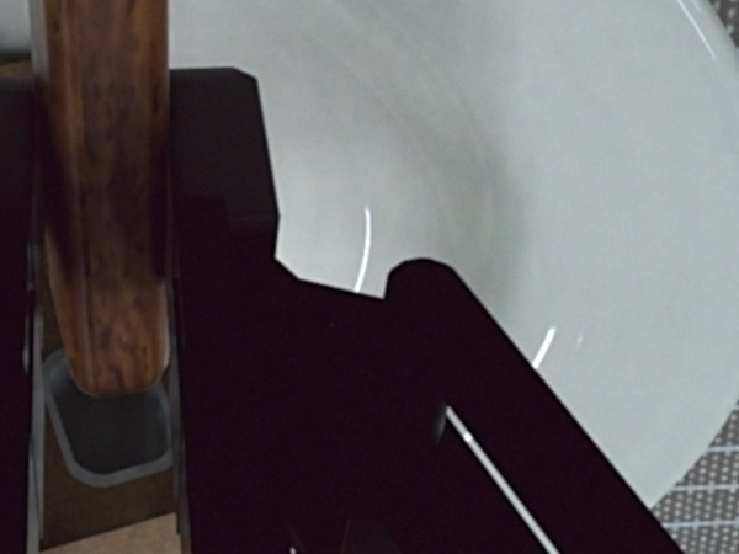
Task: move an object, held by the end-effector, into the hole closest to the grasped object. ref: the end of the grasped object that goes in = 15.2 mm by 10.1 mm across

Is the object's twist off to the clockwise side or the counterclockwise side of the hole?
clockwise

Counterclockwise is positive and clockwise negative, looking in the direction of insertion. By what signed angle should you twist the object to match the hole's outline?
+5°

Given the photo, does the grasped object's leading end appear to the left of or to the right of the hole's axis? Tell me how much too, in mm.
Right, 0.4 mm

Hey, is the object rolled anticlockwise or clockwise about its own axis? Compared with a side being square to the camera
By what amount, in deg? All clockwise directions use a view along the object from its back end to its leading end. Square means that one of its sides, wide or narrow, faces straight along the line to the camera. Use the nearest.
Anticlockwise, 10°

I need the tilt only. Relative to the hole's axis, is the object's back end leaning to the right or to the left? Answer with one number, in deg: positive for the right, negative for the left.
0

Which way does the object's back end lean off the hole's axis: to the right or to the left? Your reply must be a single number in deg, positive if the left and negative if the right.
0

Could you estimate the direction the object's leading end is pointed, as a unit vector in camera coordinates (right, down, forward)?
[-0.01, 0.69, 0.73]

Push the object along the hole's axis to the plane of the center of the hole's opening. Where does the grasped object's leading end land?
(113, 422)

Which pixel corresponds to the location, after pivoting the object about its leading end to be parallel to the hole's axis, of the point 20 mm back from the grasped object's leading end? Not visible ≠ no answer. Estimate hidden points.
(104, 215)

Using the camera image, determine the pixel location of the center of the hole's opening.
(109, 407)

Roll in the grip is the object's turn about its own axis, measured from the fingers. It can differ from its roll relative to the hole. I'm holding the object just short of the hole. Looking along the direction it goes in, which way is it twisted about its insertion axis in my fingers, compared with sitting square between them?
Counterclockwise

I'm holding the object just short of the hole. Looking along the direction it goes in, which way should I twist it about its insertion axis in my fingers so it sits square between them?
Clockwise

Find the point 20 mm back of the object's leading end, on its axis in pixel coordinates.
(105, 217)

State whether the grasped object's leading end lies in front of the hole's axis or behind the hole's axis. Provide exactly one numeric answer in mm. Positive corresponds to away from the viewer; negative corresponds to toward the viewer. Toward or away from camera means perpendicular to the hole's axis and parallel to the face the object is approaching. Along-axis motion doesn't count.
-2.0

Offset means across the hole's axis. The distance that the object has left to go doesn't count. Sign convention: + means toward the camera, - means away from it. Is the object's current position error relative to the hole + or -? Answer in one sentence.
The error is +.

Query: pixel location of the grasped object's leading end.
(110, 347)

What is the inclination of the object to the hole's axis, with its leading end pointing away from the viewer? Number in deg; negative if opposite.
0

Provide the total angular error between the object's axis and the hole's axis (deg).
1°
